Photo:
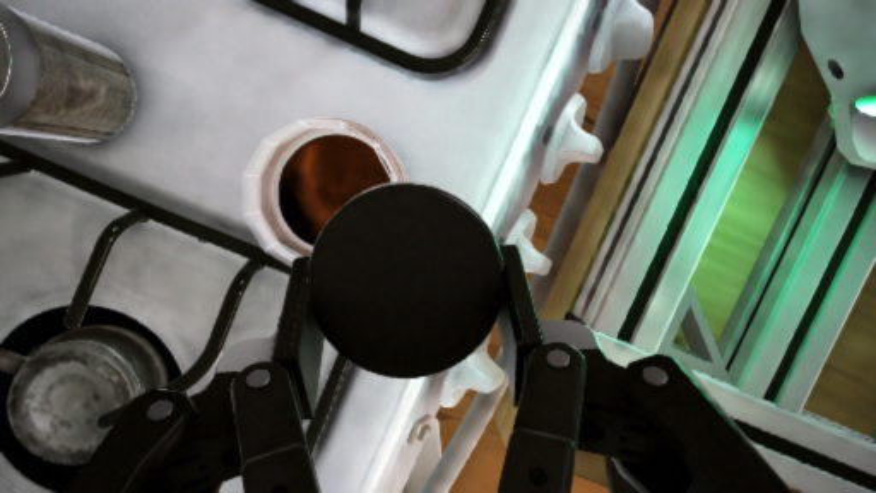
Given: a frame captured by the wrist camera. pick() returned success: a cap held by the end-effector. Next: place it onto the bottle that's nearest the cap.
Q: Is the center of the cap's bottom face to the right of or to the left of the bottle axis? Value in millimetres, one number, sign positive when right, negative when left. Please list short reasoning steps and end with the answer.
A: Leading end at (406, 271), bottle at (319, 197)
Gap along the axis ≈ 5.7 mm
Pushed straight on, it lands at (406, 268)
Its miss has a component of 86.2 px right
Scale that way ≈ 3.54 px/mm
Offset = 86.2 / 3.54 = 24.4 mm
=> 24.4
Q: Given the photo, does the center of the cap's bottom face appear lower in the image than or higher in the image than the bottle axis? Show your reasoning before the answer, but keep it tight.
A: Leading end at (406, 271), bottle at (319, 197)
Gap along the axis ≈ 5.7 mm
Pushed straight on, it lands at (406, 268)
Its miss has a component of 71.5 px toward the bottom of the picture
Scale that way ≈ 3.52 px/mm
Offset = 71.5 / 3.52 = 20.3 mm
=> lower
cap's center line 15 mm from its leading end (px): (406, 281)
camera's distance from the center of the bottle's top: 17.8 cm
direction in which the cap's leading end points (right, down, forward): [-0.06, -0.13, 0.99]
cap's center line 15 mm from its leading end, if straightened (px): (405, 280)
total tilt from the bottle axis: 1 degree
